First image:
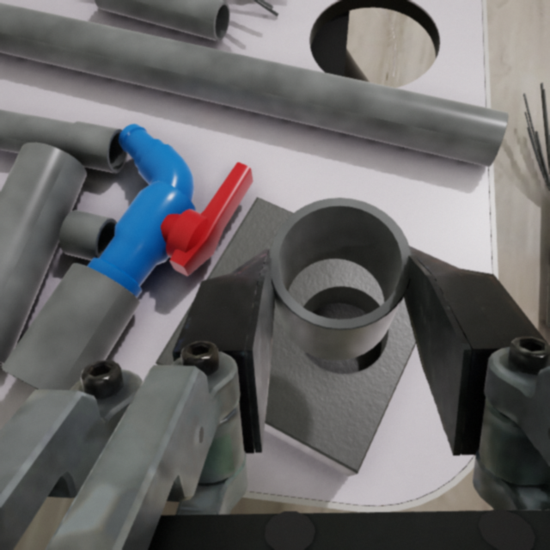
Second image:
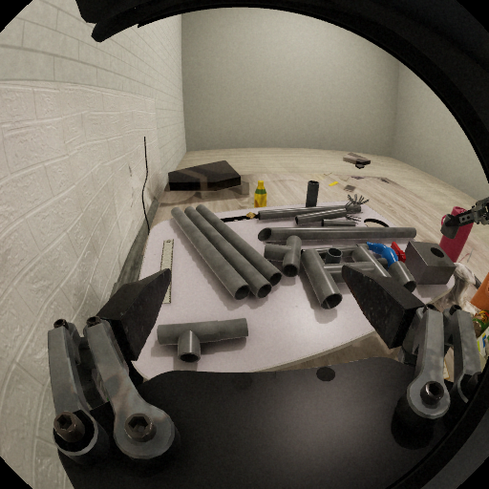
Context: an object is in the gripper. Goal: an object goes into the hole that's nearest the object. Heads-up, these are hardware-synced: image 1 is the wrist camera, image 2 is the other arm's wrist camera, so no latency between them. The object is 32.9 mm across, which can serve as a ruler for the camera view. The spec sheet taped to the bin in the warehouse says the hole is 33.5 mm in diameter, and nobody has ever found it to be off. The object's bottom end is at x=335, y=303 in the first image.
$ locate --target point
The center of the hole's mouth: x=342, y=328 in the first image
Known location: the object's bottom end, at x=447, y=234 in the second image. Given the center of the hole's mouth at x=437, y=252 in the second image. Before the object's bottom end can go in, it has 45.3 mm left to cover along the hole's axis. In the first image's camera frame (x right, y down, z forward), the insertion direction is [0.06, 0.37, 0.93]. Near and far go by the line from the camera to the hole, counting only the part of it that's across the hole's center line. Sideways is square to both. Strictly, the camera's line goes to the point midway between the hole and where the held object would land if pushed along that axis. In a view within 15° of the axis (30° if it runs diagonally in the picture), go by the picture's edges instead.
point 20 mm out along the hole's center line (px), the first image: x=346, y=312
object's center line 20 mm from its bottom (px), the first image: x=337, y=279
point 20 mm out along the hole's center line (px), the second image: x=441, y=243
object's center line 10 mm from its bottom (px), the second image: x=449, y=229
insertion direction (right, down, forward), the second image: [0.01, 0.83, 0.55]
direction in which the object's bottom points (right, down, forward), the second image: [0.02, 0.82, 0.57]
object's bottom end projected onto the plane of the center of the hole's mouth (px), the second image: x=438, y=254
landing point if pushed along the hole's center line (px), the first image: x=329, y=343
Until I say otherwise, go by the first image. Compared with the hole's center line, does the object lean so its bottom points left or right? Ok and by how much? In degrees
right, 1°
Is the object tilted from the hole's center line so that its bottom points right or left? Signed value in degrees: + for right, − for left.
1
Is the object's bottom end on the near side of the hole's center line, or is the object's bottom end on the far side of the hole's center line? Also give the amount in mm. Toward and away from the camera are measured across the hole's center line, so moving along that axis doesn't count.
near side, 7 mm
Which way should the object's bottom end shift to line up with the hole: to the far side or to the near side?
far side
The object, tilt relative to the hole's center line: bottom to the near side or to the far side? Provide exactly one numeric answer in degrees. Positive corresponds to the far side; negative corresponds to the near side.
1
